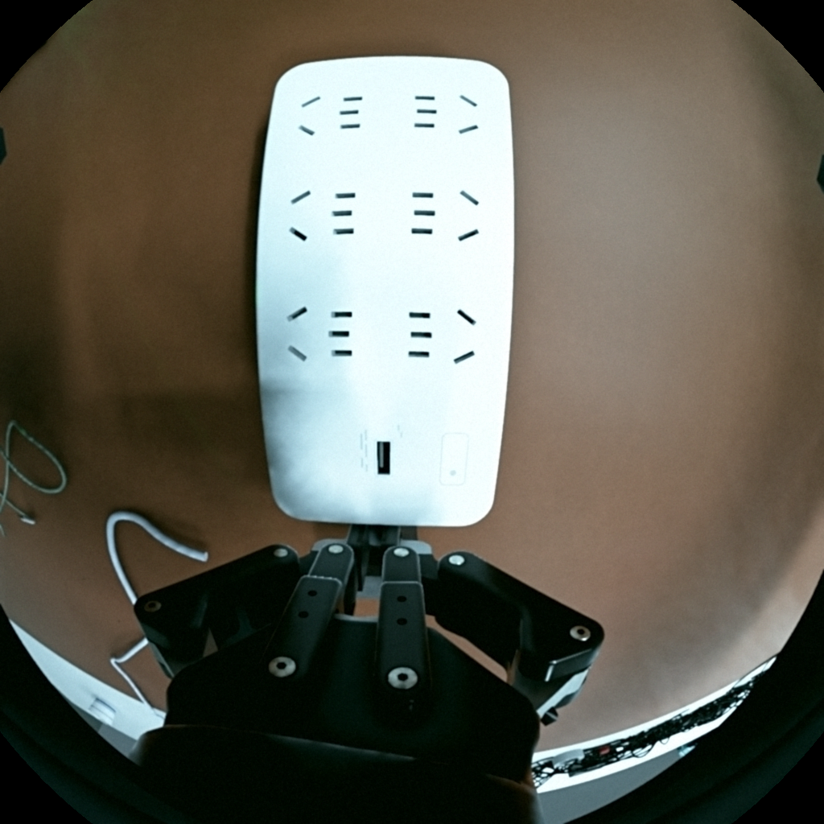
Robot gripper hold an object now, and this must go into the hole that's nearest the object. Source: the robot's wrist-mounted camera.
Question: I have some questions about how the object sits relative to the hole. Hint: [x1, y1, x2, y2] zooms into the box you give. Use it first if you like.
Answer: [310, 450, 440, 580]
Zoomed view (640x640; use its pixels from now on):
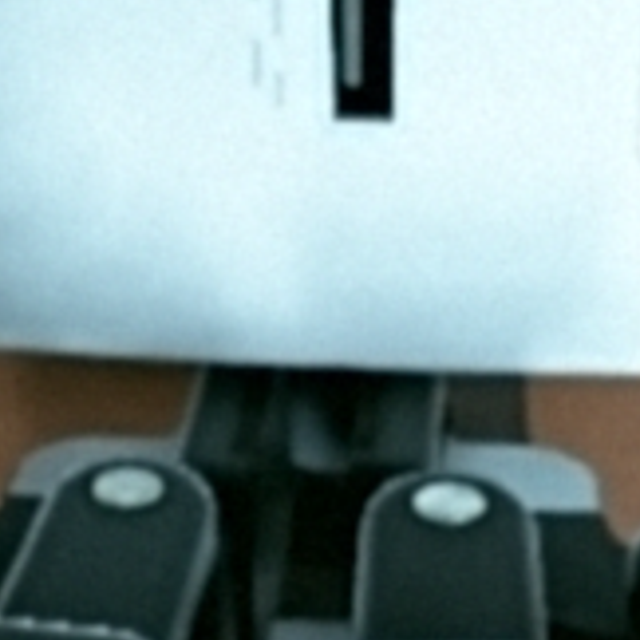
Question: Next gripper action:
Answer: Swing the object's back end 3.8° closer to the camera, pivoting on its leading end. Then push it straight in.
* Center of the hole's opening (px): [340, 524]
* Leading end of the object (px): [334, 447]
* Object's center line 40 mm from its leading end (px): [326, 57]
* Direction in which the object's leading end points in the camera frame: [-0.03, 0.96, 0.28]
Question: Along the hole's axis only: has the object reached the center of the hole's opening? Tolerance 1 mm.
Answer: No
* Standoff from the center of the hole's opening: 9.9 mm
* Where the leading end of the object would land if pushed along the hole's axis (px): [337, 523]
